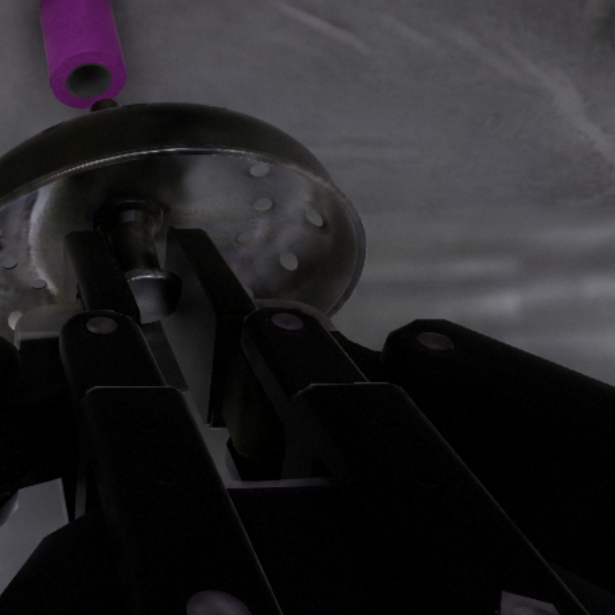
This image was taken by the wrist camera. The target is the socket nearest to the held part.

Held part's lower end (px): (104, 106)
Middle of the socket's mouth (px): (88, 80)
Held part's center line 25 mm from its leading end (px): (121, 190)
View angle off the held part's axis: 43.9°
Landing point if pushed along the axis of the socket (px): (100, 90)
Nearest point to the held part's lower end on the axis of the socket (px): (91, 97)
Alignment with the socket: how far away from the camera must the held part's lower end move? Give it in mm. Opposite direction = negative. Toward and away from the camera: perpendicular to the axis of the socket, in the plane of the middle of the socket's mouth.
-4
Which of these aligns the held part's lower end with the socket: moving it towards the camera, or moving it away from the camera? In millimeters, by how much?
4 mm towards
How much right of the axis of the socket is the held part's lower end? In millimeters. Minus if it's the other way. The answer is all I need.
2
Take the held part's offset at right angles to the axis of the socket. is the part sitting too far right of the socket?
yes
